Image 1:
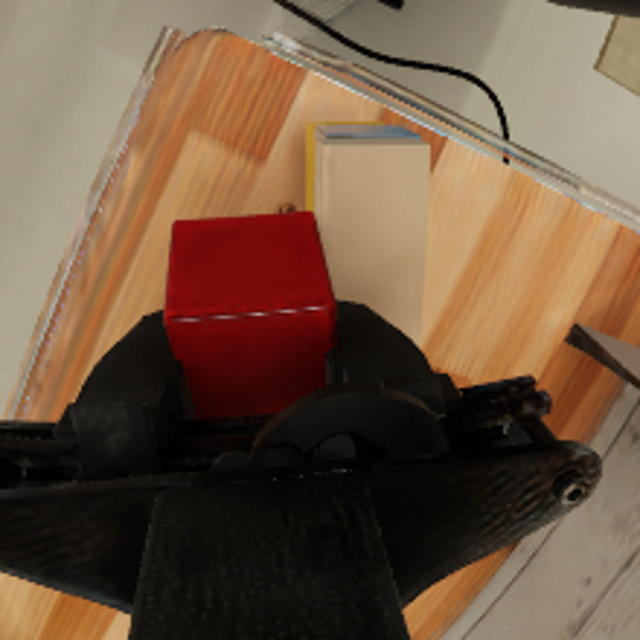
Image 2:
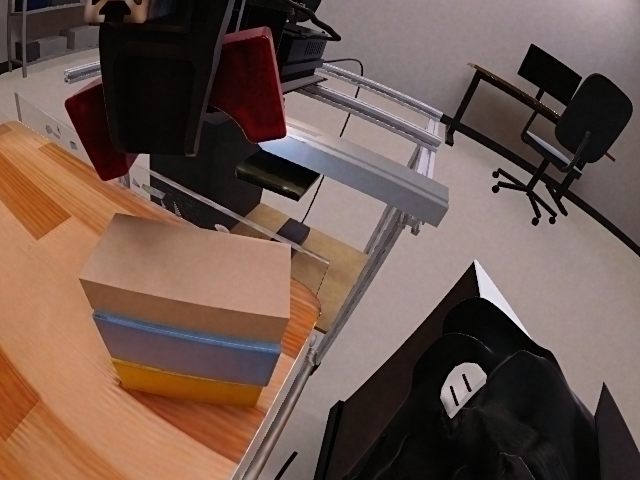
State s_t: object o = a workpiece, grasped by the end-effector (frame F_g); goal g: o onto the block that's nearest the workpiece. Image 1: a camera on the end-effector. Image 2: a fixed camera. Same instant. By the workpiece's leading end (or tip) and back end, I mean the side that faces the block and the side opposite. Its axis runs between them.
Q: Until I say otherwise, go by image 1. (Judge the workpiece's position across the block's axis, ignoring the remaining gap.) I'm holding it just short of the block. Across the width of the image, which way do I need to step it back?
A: To the right.
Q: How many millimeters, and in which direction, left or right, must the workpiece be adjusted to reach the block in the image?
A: 33 mm, right
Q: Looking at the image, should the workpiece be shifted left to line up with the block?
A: No
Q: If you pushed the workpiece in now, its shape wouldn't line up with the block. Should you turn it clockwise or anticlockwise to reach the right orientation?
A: Turn it clockwise.
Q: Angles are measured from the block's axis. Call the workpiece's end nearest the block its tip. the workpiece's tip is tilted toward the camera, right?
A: yes
